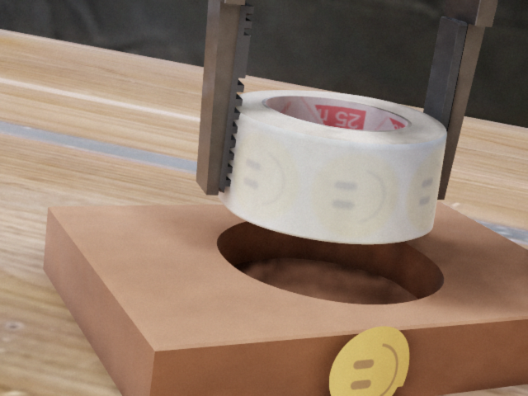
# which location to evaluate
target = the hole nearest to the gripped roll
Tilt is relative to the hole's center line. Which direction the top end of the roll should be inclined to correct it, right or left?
It should be inclined to the right.
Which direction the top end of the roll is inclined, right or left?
It is inclined to the left.
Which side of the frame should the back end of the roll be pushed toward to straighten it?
Right
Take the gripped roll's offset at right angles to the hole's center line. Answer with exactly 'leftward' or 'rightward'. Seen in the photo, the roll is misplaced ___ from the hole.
leftward
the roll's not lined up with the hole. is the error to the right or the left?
to the left
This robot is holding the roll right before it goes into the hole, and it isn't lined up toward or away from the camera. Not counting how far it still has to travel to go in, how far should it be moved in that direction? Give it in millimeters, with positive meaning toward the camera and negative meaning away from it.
+3.2 mm
